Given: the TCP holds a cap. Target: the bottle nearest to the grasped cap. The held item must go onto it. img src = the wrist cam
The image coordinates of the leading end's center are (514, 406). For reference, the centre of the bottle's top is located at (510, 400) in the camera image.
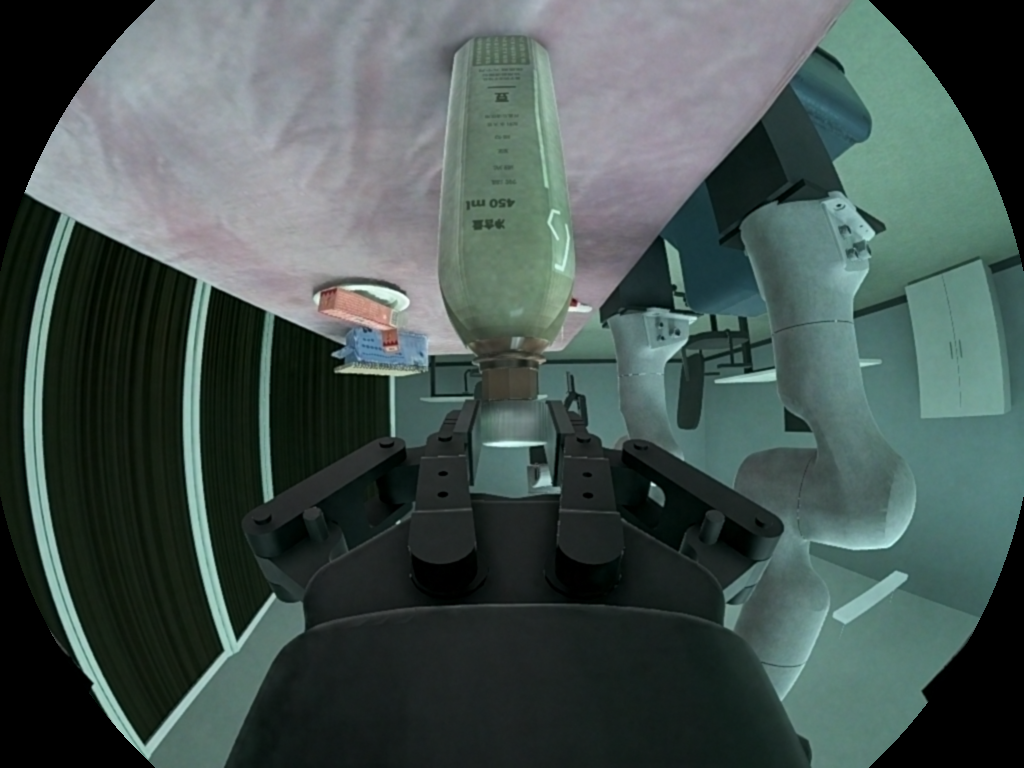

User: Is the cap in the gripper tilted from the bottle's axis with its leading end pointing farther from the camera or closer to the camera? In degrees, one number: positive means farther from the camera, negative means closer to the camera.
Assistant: 9
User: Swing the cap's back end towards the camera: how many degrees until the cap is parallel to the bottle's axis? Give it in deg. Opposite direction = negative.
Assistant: -9
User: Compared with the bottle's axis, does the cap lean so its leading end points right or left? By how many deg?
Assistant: 1 deg right
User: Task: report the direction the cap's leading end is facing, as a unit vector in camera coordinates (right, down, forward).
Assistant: [-0.01, -0.97, 0.23]
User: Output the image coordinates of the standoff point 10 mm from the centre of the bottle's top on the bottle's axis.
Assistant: (510, 423)
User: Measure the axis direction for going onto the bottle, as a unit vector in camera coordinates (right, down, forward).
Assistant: [-0.03, -1.00, 0.09]
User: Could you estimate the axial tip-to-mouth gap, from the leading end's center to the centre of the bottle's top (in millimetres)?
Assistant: 2.6
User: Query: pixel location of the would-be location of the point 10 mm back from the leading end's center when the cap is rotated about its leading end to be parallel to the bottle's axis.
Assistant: (514, 429)
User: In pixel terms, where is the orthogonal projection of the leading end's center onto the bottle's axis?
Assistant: (510, 406)
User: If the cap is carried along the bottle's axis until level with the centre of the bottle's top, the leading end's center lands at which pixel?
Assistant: (514, 400)
